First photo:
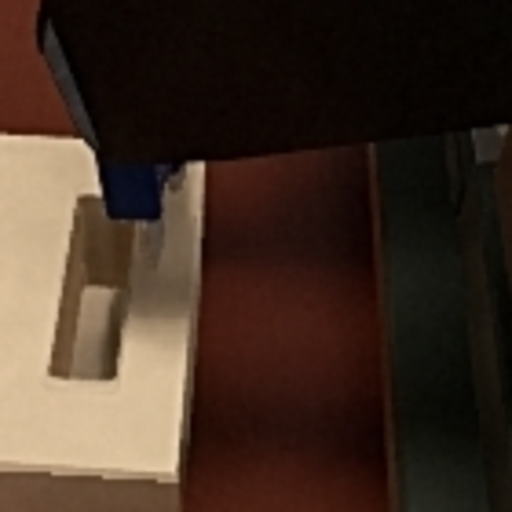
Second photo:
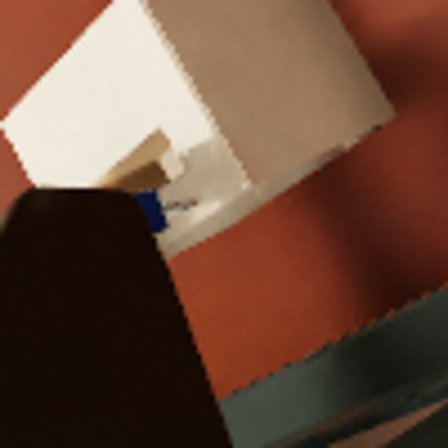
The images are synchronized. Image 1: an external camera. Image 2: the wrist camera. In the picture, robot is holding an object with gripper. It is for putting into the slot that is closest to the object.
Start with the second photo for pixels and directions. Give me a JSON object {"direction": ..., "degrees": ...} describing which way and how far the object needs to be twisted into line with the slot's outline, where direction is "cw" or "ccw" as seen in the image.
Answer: {"direction": "ccw", "degrees": 7}

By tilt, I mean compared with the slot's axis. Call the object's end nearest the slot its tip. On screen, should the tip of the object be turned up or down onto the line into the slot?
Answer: up

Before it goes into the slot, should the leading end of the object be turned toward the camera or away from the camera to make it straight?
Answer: toward

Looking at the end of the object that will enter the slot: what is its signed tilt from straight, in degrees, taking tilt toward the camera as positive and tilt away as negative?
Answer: -6°

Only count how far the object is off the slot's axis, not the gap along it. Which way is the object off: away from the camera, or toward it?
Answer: toward

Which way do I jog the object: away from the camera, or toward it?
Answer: away

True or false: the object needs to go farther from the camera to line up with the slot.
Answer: True

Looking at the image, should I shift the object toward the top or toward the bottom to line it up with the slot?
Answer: Shift it toward the top of the image.
